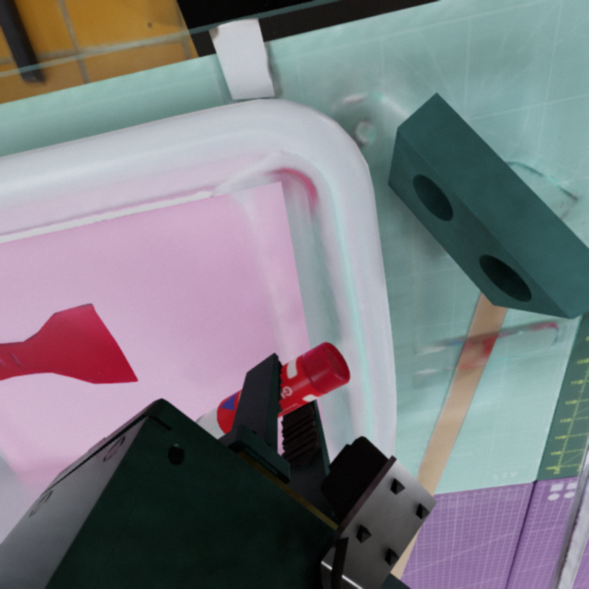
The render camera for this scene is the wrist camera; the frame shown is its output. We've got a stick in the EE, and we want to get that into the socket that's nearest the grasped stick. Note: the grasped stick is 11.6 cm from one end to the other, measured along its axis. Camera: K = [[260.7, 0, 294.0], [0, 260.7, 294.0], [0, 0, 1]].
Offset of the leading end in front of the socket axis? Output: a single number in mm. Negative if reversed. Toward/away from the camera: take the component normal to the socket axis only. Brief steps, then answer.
Leading end at (337, 360), socket at (503, 278)
Gap along the axis ≈ 93.5 mm
Pushed straight in, it lands at (484, 260)
Its miss has a component of 0.7 px away from the viewer
Scale that way ≈ 0.74 px/mm
Offset = 0.7 / 0.74 = 0.9 mm
Final answer: -0.9

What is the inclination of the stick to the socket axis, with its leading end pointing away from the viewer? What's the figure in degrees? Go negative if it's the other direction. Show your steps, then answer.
Leading end at (337, 360)
50 mm back along its center line: (276, 398)
If it were straight, that would be at (275, 403)
The difference has a component of 2.8 px away from the viewer
At about 0.81 px/mm, that's 2.8 / 0.81 = 3.5 mm
Its tail end leans asin(3.5 / 50) = 4° that way, so its leading end points toward the viewer
Final answer: -4

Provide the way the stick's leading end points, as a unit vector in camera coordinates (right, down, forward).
[0.75, -0.57, -0.33]

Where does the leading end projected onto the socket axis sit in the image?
(348, 378)
